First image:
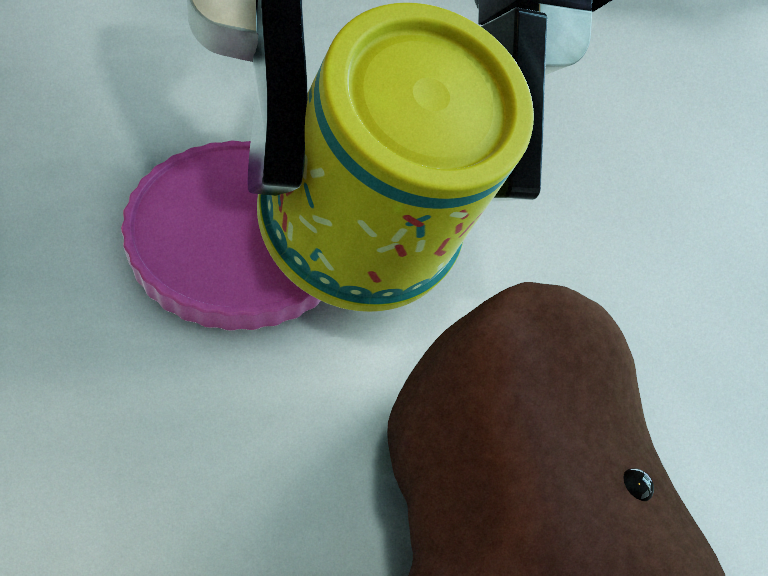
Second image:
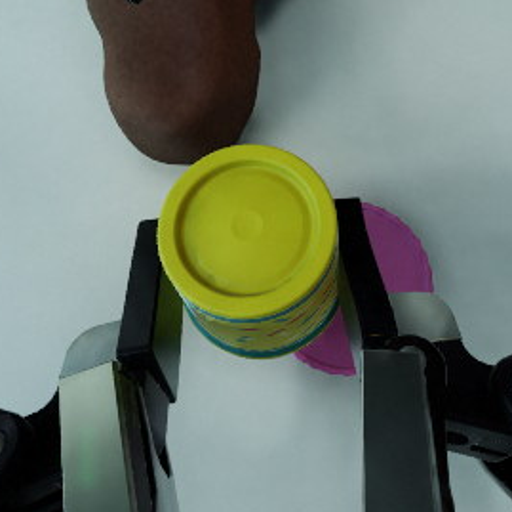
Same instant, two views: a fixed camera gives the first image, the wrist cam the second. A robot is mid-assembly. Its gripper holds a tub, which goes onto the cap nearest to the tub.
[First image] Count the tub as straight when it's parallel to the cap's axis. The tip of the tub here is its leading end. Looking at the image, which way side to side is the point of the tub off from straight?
Left

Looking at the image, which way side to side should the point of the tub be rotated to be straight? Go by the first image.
Right

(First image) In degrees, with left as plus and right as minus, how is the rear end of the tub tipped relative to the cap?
-8°

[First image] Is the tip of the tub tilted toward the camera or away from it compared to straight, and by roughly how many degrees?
Away from the camera, 13°

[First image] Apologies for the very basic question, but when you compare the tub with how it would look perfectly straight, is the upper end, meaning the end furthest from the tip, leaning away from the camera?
No

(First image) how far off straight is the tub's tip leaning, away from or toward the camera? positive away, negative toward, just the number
+13°

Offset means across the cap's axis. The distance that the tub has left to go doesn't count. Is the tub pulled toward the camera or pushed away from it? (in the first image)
pulled

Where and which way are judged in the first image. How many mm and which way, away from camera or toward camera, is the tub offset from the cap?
2.3 mm toward the camera.

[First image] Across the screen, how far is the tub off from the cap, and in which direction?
27.0 mm to the right

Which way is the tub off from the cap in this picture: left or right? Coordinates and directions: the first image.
right

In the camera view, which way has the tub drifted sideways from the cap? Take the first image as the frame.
To the right
